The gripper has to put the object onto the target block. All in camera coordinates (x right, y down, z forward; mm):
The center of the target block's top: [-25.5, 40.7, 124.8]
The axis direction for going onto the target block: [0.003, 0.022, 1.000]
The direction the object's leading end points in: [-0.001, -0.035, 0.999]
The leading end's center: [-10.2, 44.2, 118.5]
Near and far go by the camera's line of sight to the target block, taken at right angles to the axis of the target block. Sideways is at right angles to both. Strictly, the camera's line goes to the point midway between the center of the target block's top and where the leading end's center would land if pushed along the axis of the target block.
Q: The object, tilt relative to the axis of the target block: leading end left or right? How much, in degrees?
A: Left, 2°
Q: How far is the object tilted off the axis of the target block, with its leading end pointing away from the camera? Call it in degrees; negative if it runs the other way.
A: -3
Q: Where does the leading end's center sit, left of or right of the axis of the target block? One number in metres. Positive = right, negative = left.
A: 0.0155
